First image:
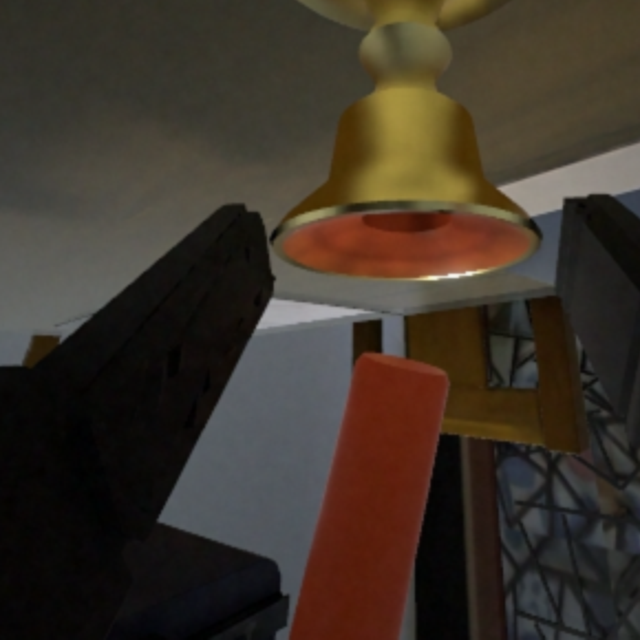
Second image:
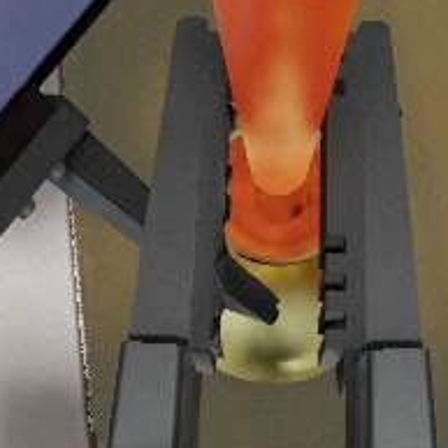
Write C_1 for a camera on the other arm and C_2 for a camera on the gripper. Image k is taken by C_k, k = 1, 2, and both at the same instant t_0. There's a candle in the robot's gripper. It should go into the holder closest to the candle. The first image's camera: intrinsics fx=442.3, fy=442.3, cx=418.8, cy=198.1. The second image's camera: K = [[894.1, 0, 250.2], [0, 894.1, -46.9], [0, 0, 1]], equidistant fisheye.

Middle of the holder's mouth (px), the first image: (407, 254)
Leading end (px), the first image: (404, 362)
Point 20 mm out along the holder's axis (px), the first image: (409, 422)
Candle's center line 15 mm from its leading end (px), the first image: (374, 499)
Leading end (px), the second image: (279, 168)
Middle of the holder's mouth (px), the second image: (279, 189)
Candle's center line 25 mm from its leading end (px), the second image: (279, 153)
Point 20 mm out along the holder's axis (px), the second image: (281, 154)
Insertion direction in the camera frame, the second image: [0.01, 0.58, 0.81]
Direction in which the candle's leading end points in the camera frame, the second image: [0.03, 0.34, 0.94]
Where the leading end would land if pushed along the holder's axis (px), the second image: (278, 190)
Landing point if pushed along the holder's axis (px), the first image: (403, 254)
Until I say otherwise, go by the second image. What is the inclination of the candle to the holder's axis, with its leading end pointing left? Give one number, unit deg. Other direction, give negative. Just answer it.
0
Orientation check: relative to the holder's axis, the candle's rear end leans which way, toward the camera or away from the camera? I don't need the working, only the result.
Toward
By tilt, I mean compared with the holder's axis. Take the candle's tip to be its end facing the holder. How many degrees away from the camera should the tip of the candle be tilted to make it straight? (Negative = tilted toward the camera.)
-16°
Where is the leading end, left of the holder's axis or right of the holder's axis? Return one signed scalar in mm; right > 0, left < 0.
-0.3
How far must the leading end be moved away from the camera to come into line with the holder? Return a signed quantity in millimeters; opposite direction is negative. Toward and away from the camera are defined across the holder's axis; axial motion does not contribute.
0.5
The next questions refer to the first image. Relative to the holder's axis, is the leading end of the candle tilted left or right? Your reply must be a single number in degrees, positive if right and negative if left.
14
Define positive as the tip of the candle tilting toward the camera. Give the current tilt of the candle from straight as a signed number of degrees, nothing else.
8
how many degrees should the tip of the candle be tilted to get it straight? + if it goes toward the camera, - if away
-8°
